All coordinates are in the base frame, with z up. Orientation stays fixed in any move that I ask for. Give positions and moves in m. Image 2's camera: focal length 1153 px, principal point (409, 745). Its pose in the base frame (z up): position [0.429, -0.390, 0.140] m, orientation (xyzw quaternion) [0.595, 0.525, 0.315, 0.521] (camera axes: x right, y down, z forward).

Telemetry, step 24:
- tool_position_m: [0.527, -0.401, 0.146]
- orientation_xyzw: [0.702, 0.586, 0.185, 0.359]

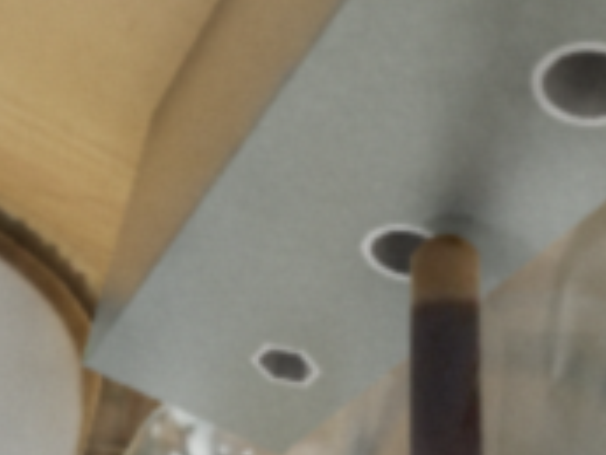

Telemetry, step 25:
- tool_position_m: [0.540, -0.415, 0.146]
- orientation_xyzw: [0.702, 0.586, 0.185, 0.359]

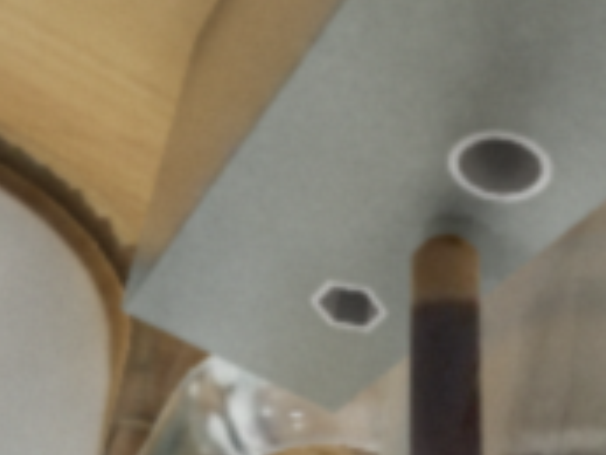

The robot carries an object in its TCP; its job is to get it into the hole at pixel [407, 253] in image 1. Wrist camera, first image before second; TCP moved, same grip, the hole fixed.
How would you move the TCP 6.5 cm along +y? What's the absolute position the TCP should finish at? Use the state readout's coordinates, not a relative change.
[0.540, -0.350, 0.146]
